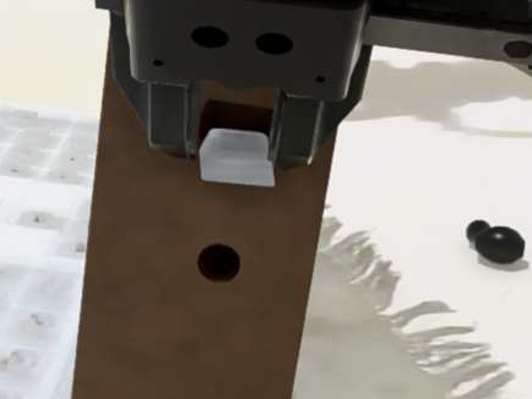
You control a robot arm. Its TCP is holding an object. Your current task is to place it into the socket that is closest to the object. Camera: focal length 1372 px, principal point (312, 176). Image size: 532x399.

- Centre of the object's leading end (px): (236, 139)
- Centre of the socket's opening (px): (238, 125)
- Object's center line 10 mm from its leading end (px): (238, 159)
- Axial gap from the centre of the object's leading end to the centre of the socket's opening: 8.3 mm
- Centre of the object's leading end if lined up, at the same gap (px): (235, 137)
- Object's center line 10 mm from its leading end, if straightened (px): (232, 155)
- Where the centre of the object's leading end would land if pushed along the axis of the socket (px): (238, 127)

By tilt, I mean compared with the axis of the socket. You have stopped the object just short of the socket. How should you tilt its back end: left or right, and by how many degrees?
Left, 9°

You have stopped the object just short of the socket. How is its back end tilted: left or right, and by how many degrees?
Right, 9°

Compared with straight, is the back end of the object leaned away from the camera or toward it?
Away from the camera

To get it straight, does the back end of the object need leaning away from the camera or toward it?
Toward the camera
